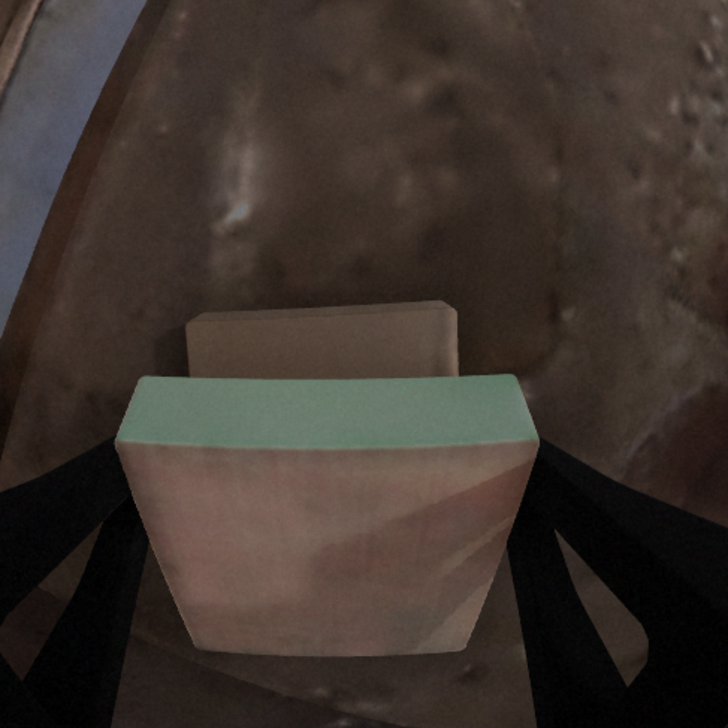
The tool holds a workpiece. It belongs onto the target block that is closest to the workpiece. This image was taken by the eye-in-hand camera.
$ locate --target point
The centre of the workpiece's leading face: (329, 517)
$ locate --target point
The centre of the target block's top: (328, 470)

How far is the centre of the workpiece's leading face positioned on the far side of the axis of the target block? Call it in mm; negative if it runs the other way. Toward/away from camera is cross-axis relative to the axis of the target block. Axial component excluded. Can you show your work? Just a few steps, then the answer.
Leading end at (329, 517), target block at (328, 470)
Gap along the axis ≈ 26.2 mm
Pushed straight on, it lands at (330, 472)
Its miss has a component of 2.2 px further from the camera
Scale that way ≈ 3.39 px/mm
Offset = 2.2 / 3.39 = 0.6 mm
Final answer: 0.6
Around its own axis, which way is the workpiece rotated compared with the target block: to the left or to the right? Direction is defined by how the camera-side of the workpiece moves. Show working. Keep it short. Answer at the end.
Across its leading end, its midline runs from (176, 511) to (483, 511)
Matched to the target block, that would run from (177, 515) to (484, 507)
So it's rolled about 2° to the right
Final answer: Right
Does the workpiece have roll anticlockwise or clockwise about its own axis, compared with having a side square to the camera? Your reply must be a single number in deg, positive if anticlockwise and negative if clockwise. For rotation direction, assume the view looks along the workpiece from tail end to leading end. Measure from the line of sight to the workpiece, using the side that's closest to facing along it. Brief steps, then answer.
Across its leading end, its midline runs from (176, 511) to (483, 511)
Square to the camera, that would run from (175, 510) to (483, 512)
So it's rolled about 1° anticlockwise
Final answer: 1
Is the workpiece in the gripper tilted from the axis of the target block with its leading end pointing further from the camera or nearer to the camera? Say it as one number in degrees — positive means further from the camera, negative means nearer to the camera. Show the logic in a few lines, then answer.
Leading end at (329, 517)
10 mm back along its center line: (328, 553)
If it were straight, that would be at (329, 538)
The difference has a component of 17.4 px further from the camera
At about 3.94 px/mm, that's 17.4 / 3.94 = 4.4 mm
Its tail end leans asin(4.4 / 10) = 26° that way, so its leading end points nearer to the camera
Final answer: -26
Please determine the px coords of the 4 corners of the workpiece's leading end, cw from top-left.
(137, 373), (518, 371), (457, 597), (204, 597)
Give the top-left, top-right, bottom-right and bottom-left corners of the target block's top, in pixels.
(182, 319), (458, 305), (457, 589), (214, 598)
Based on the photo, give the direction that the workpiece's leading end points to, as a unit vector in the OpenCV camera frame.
[0.03, -0.45, 0.89]
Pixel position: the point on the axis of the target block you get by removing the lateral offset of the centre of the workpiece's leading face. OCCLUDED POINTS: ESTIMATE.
(327, 514)
